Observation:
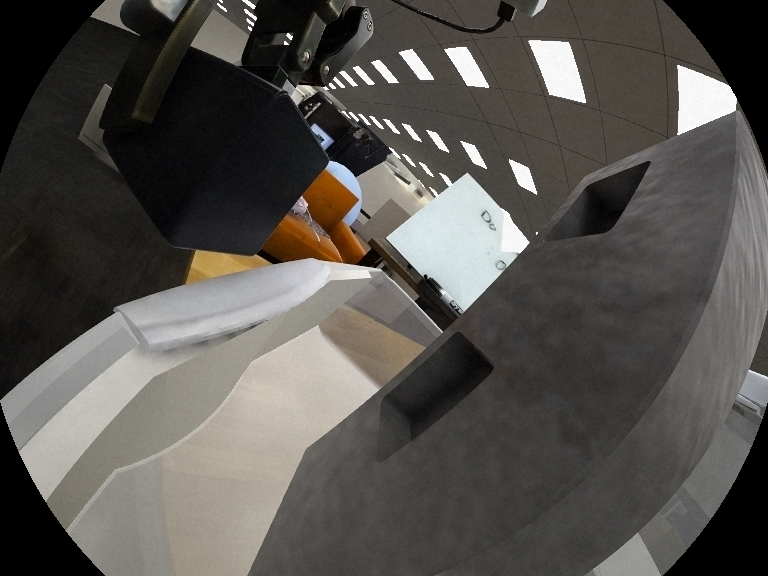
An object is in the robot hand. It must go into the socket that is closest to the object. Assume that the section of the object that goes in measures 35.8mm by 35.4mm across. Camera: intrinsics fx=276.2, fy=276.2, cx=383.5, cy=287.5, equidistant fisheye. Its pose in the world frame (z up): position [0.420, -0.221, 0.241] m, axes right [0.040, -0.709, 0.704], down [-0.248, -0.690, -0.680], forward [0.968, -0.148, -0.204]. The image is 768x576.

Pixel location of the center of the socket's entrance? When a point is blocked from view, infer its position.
(425, 388)
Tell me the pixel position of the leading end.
(263, 192)
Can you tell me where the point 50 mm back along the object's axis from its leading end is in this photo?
(173, 114)
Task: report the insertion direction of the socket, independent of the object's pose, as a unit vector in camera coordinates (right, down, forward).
[0.70, 0.71, 0.03]
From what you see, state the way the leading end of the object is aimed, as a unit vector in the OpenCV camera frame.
[0.76, 0.65, -0.02]
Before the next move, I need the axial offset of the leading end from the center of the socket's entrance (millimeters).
62.4 mm
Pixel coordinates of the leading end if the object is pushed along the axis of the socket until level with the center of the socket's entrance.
(459, 392)
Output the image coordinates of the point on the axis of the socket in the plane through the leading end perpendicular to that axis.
(266, 227)
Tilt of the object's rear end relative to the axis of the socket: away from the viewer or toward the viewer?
away
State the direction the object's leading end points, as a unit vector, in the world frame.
[-0.15, -0.98, 0.10]
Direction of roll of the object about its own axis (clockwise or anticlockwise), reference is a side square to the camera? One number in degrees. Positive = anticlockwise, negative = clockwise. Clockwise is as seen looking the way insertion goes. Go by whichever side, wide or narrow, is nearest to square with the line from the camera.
-5
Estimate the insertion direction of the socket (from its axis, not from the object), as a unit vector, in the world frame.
[-0.12, -0.99, 0.00]
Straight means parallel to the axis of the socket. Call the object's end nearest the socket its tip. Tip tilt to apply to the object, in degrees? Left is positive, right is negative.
+5°
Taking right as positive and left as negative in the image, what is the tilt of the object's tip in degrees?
5°
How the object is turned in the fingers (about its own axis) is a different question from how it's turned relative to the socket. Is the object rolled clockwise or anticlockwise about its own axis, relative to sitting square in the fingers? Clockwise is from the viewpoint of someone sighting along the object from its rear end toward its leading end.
anticlockwise
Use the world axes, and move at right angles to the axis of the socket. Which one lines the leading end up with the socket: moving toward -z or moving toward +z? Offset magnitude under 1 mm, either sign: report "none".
-z
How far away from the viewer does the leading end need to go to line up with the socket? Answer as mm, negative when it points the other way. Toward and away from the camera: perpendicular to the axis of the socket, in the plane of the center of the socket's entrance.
16.1
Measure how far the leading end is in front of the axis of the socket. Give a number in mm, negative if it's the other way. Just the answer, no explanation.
16.1
